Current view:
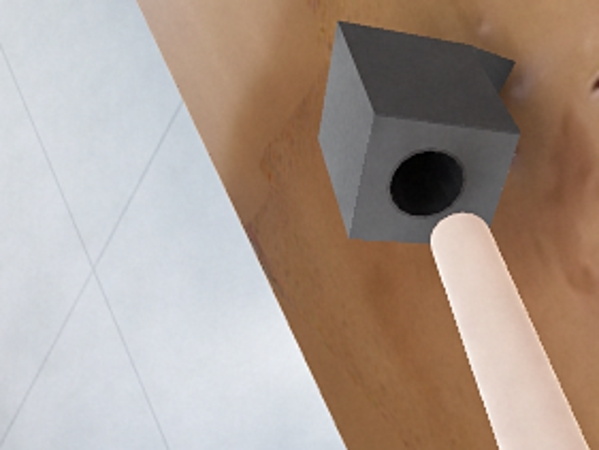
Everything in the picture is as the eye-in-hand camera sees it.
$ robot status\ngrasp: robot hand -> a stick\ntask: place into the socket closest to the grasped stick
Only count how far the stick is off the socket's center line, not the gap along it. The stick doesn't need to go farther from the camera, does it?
No, it doesn't.
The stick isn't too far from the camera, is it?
Yes, it is.
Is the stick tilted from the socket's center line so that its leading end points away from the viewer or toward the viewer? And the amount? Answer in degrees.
10° away
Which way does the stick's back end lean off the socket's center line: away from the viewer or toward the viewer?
Toward
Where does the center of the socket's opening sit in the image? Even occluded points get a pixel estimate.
(427, 184)
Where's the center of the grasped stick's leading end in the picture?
(460, 239)
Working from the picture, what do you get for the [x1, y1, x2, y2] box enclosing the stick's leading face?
[430, 211, 490, 266]
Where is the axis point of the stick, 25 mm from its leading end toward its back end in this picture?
(493, 315)
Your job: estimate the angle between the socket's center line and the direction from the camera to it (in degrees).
36
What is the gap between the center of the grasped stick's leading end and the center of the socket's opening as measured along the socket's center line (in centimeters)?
1.56
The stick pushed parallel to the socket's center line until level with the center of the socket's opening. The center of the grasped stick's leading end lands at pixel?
(438, 190)
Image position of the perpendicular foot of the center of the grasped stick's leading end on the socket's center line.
(448, 234)
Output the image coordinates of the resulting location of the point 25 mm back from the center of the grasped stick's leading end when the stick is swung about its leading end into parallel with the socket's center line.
(502, 333)
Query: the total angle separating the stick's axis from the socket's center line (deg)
10
